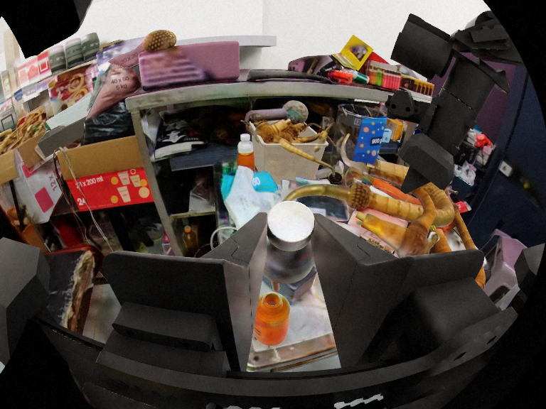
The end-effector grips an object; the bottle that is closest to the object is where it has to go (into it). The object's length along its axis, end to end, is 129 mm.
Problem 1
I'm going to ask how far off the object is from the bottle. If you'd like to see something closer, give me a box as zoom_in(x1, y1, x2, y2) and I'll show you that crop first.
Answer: zoom_in(220, 220, 320, 320)
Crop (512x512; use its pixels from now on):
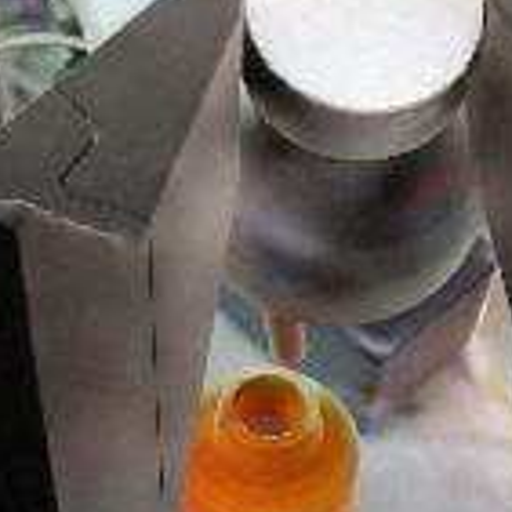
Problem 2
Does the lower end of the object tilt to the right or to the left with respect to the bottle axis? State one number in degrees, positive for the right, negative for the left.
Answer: -1
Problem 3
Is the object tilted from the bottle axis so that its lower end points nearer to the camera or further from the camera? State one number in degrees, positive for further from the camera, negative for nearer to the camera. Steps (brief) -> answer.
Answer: Lower end at (287, 348)
50 mm back along its center line: (302, 267)
If it were straight, that would be at (300, 184)
The difference has a component of 74.4 px nearer to the camera
At about 5.17 px/mm, that's 74.4 / 5.17 = 14.4 mm
Its back end leans asin(14.4 / 50) = 17° that way, so its lower end points further from the camera
Answer: 17
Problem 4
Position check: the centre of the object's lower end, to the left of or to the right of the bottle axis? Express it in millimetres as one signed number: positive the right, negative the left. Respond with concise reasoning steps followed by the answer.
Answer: Lower end at (287, 348), bottle at (269, 405)
Gap along the axis ≈ 24.0 mm
Pushed straight in, it lands at (283, 407)
Its miss has a component of 14.1 px to the right
Scale that way ≈ 4.89 px/mm
Offset = 14.1 / 4.89 = 2.9 mm
Answer: 2.9
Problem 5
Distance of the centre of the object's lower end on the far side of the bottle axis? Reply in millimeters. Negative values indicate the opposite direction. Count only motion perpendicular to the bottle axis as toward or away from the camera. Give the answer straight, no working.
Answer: -0.1
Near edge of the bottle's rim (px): (266, 437)
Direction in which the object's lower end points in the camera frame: [-0.03, 0.58, 0.82]
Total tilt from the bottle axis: 17°
